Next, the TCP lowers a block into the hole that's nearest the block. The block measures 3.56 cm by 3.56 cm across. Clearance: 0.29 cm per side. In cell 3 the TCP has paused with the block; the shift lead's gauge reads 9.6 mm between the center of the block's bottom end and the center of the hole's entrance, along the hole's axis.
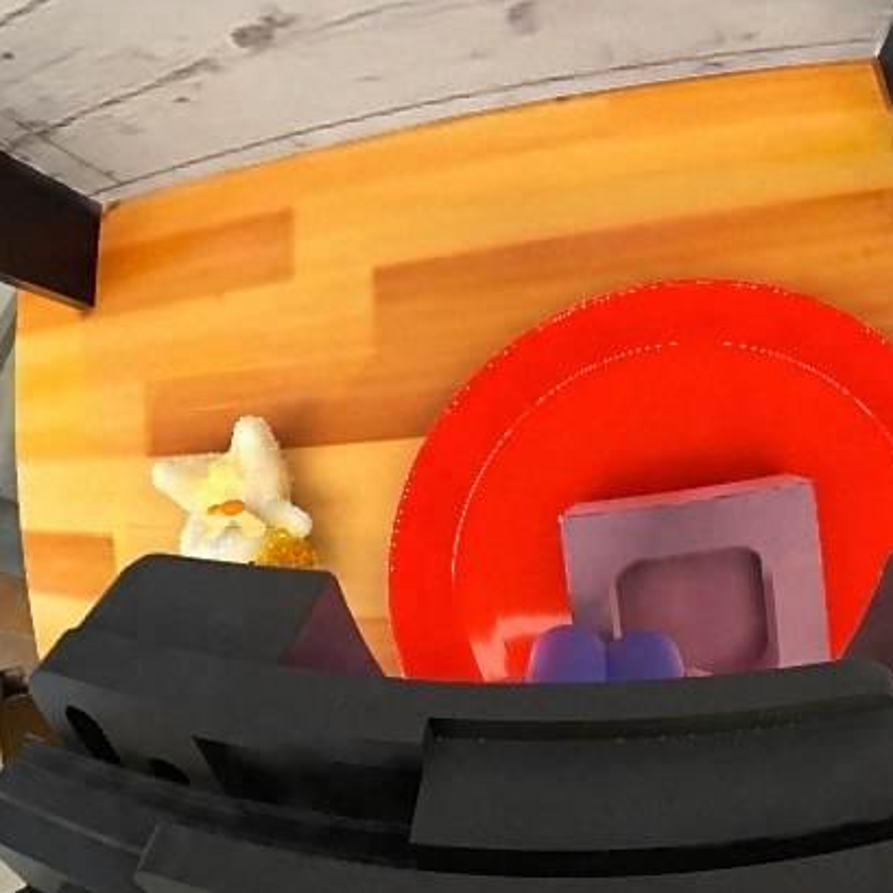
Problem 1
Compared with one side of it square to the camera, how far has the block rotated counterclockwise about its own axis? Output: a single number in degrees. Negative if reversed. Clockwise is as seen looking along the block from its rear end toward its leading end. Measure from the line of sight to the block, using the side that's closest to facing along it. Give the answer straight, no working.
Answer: -8
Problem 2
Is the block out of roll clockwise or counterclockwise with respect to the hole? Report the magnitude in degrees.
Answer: Clockwise, 13 deg
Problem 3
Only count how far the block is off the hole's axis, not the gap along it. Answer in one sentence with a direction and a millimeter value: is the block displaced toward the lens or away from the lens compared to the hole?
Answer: It is displaced 14 mm away from the lens.
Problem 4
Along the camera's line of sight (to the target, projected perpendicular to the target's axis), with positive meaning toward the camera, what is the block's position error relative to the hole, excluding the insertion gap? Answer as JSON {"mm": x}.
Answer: {"mm": -14}
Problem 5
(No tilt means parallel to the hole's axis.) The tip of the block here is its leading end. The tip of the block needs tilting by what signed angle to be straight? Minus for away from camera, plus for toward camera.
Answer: -6°
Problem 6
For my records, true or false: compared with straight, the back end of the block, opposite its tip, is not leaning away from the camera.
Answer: False
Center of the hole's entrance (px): [696, 629]
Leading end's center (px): [601, 691]
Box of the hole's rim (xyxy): [605, 539, 782, 711]
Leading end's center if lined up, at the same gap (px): [697, 640]
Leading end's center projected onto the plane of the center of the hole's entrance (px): [604, 678]
